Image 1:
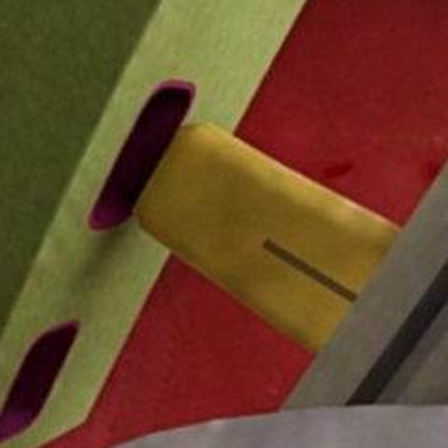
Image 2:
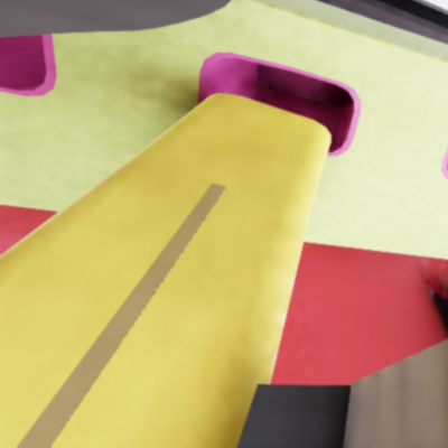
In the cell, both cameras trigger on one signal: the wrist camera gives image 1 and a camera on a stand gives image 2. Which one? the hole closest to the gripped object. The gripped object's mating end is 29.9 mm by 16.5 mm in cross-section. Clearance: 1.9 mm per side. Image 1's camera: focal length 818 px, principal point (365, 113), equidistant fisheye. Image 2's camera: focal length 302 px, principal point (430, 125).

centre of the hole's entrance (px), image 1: (142, 156)
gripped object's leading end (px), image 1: (161, 167)
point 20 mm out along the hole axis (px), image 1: (216, 206)
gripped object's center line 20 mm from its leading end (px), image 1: (239, 217)
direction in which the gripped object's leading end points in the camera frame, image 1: [-0.85, -0.53, 0.02]
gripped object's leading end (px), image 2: (275, 124)
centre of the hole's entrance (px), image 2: (283, 108)
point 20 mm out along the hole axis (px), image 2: (254, 147)
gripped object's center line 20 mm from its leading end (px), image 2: (236, 185)
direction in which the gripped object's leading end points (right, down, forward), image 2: [-0.05, -0.57, 0.82]
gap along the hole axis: 4.0 mm
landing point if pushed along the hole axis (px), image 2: (280, 117)
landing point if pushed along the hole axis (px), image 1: (147, 157)
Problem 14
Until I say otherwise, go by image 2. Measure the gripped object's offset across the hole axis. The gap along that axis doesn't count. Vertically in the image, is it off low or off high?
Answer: Low
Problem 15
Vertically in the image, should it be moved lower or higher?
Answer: Higher
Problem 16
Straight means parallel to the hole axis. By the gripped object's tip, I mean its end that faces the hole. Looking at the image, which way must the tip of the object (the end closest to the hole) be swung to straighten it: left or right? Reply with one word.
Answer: left
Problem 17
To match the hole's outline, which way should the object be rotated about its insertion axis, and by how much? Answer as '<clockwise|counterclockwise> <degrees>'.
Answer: counterclockwise 6
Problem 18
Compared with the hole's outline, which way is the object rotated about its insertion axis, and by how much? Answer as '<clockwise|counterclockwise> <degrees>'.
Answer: clockwise 6
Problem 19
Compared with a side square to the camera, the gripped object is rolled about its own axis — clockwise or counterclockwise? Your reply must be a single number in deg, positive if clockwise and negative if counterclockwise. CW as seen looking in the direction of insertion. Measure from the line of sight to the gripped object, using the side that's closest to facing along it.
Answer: -14
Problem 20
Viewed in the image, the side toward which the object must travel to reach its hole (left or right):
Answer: Right
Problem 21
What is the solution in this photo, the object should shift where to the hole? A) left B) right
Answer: B
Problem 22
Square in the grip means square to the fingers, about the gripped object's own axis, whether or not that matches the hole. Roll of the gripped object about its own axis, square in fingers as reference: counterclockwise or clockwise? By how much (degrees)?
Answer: clockwise, 8°
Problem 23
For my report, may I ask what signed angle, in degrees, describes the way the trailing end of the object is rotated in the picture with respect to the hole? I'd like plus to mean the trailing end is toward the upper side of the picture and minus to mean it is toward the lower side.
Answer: -10°
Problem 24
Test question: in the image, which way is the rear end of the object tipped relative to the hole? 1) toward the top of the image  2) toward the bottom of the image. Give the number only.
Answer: 2
